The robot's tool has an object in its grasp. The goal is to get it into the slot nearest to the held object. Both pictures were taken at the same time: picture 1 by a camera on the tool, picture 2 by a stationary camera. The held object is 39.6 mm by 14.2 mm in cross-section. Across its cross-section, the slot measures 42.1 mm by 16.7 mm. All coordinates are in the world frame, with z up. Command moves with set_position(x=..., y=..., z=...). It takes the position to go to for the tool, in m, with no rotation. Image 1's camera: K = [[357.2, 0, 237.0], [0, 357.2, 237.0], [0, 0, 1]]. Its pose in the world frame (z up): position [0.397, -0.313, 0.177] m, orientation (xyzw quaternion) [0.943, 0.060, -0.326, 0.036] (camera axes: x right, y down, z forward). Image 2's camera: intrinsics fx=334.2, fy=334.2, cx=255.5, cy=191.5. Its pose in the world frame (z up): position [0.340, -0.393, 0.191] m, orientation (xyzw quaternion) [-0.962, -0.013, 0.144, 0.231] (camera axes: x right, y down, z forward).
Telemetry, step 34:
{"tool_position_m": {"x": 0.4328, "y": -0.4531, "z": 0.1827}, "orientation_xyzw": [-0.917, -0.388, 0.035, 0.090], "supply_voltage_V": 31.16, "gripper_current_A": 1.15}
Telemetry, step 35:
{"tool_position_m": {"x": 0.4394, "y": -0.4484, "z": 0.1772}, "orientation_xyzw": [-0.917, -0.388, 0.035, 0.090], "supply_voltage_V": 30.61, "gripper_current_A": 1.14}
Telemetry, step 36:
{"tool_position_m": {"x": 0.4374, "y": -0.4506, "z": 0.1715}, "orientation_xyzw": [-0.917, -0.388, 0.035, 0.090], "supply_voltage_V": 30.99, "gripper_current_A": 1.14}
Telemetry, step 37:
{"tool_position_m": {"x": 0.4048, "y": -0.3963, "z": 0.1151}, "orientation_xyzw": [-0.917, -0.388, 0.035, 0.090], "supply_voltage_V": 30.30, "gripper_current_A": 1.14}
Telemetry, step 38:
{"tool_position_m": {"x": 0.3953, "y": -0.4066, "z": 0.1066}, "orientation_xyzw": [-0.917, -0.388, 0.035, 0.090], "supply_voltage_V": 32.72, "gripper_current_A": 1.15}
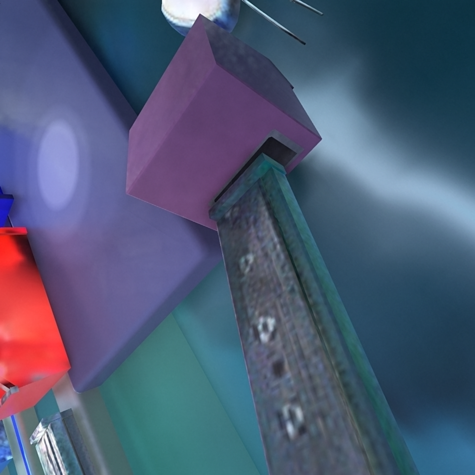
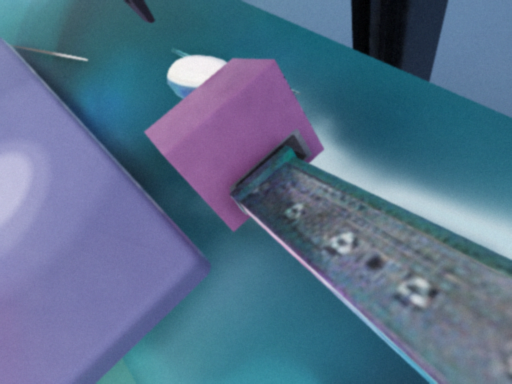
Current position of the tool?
{"x": 0.3953, "y": -0.4066, "z": 0.1066}
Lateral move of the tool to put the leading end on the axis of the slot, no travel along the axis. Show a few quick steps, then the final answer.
Now at {"x": 0.3953, "y": -0.4066, "z": 0.1066}
Move by {"x": 0.0049, "y": 0.0042, "z": -0.0010}
x: 0.3953 + 0.0049 = 0.4002
y: -0.4066 + 0.0042 = -0.4024
z: 0.1066 - 0.0010 = 0.1056
Answer: set_position(x=0.4002, y=-0.4024, z=0.1056)
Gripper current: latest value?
1.15 A
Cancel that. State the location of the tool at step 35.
{"x": 0.4394, "y": -0.4484, "z": 0.1772}
